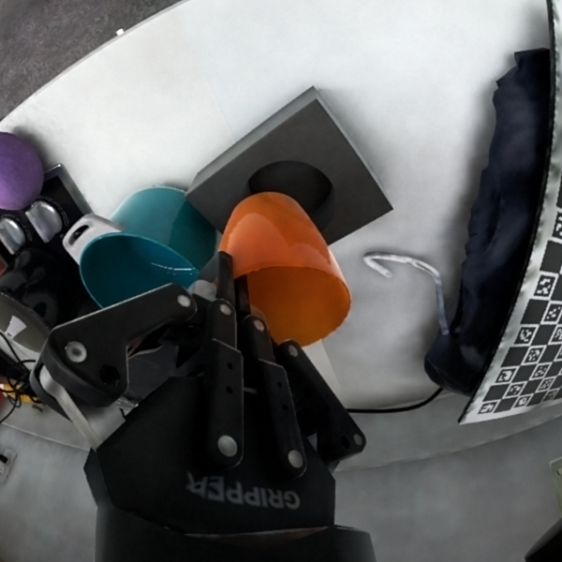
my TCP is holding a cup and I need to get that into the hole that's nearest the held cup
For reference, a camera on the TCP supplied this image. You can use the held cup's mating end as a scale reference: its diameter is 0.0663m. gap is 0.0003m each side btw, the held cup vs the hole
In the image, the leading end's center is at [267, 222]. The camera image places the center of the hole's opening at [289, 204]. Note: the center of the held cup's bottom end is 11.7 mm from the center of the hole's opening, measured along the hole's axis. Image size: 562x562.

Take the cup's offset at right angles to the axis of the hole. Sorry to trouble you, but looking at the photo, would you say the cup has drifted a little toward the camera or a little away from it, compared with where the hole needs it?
away
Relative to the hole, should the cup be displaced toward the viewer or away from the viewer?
Toward the viewer
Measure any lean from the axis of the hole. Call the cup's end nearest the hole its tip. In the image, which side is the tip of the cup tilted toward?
Left
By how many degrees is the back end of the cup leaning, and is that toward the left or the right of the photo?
9.9°, toward the right.
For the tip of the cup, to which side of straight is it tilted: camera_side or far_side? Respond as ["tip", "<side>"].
["tip", "camera_side"]
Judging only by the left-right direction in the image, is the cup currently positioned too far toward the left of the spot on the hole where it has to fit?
Yes
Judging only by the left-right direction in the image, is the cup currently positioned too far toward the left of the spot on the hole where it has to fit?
Yes
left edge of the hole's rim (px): [241, 199]
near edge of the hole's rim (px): [294, 160]
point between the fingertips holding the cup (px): [221, 267]
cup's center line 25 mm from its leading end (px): [270, 247]
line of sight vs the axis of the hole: 31.7 degrees
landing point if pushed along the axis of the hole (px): [268, 213]
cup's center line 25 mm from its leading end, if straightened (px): [263, 244]
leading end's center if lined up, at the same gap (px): [288, 213]
